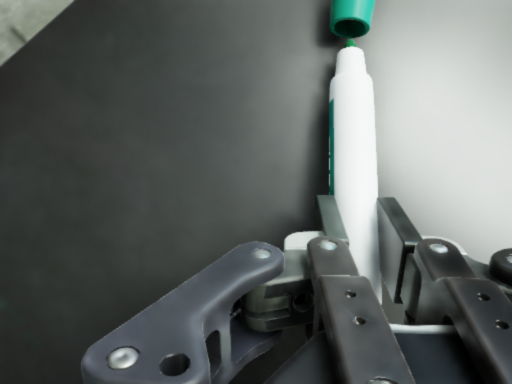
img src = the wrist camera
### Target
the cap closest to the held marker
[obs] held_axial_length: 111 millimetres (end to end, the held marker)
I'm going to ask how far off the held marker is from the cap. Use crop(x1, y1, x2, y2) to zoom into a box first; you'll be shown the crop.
crop(260, 0, 430, 170)
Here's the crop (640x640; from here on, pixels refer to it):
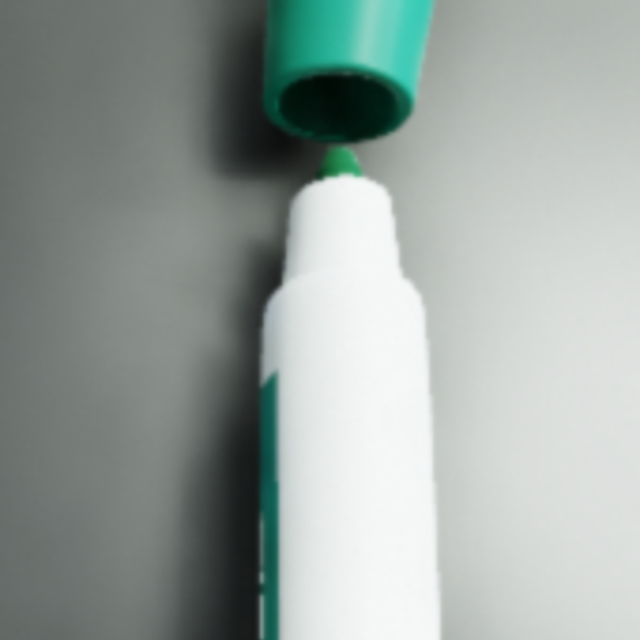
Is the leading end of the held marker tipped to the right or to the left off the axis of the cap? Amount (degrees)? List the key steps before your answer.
Leading end at [338, 154]
50 mm back along its center line: [347, 548]
If it were straight, that would be at [276, 569]
The difference has a component of 65.5 px to the right
At about 9.49 px/mm, that's 65.5 / 9.49 = 6.9 mm
Its back end leans asin(6.9 / 50) = 8° that way, so its leading end points to the left
=> 8° left
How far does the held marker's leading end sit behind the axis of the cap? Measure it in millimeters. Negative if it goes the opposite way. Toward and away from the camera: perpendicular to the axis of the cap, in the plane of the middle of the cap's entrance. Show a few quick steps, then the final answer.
Leading end at [338, 154], cap at [337, 107]
Gap along the axis ≈ 2.7 mm
Pushed straight in, it lands at [342, 132]
Its miss has a component of 24.6 px away from the viewer
Scale that way ≈ 4.84 px/mm
Offset = 24.6 / 4.84 = 5.1 mm
=> 5.1
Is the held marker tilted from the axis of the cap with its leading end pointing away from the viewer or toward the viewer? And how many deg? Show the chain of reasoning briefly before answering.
If it were straight, the held marker would be seen about 60° from end-on
It's seen about 52° from end-on
Its back end leans 60 - 52 = 8° toward the viewer, so its leading end points away from the viewer
=> 8° away
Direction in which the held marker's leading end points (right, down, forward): [0.05, -0.94, 0.34]
